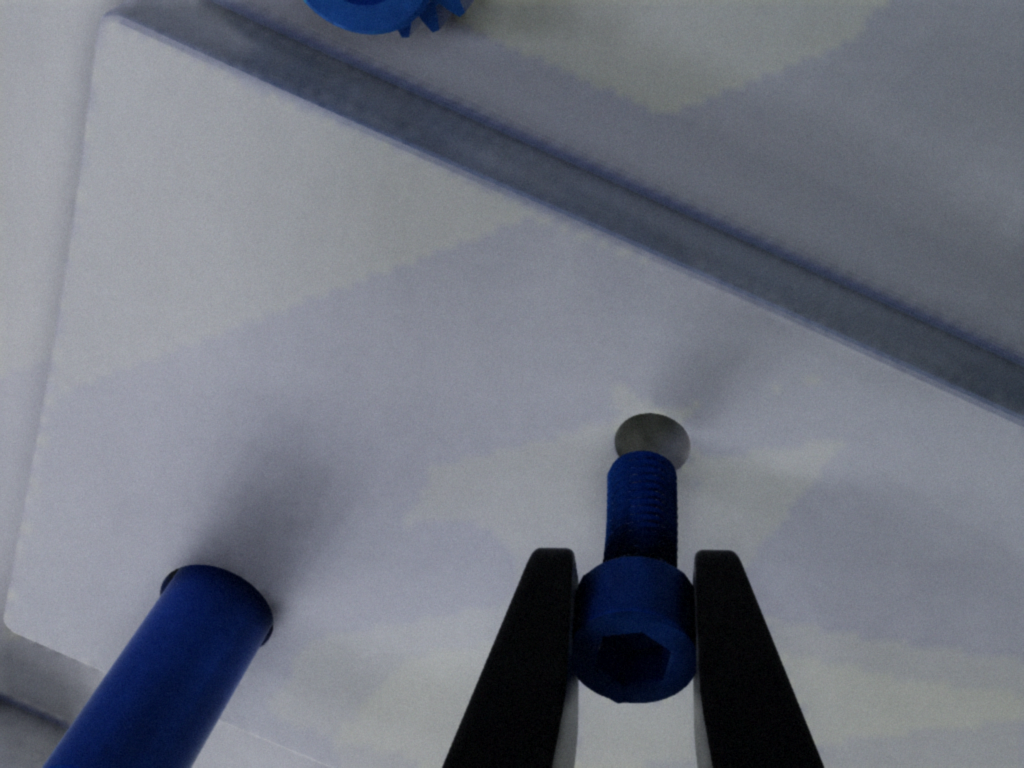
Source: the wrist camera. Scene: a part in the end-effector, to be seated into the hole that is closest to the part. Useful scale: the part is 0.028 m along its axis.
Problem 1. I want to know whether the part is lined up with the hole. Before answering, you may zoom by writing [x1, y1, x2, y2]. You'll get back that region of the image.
[480, 310, 840, 670]
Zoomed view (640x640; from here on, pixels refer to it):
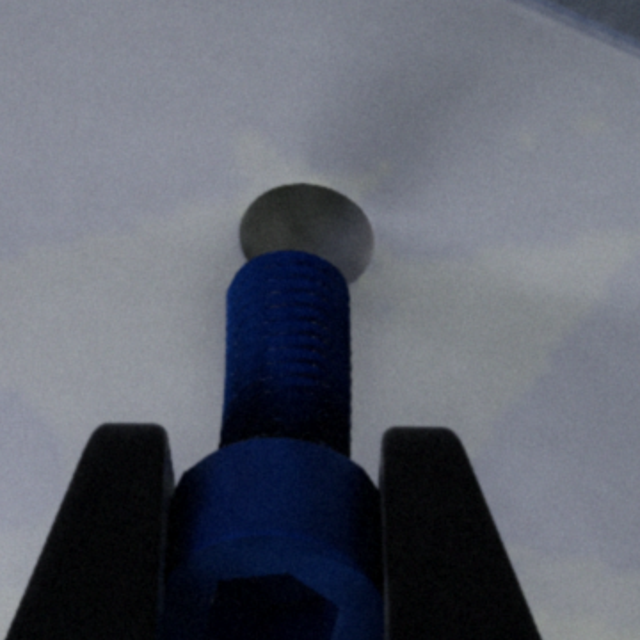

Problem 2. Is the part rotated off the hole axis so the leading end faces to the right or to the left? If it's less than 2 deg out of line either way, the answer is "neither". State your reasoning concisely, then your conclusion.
Leading end at x=288, y=292
20 mm back along its center line: x=279, y=514
If it were straight, that would be at x=245, y=505
The difference has a component of 35.0 px to the right
At about 17.92 px/mm, that's 35.0 / 17.92 = 2.0 mm
Its back end leans asin(2.0 / 20) = 6° that way, so its leading end points to the left
Final answer: left

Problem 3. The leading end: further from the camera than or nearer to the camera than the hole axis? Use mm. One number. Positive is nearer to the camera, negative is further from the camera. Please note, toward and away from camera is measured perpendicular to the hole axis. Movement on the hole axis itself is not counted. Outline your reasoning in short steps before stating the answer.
Leading end at x=288, y=292, hole at x=306, y=240
Gap along the axis ≈ 6.8 mm
Pushed straight in, it lands at x=301, y=231
Its miss has a component of 7.3 px nearer to the camera
Scale that way ≈ 12.12 px/mm
Offset = 7.3 / 12.12 = 0.6 mm
Final answer: 0.6
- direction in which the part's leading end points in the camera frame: [0.12, -0.56, 0.82]
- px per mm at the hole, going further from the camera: 12.1
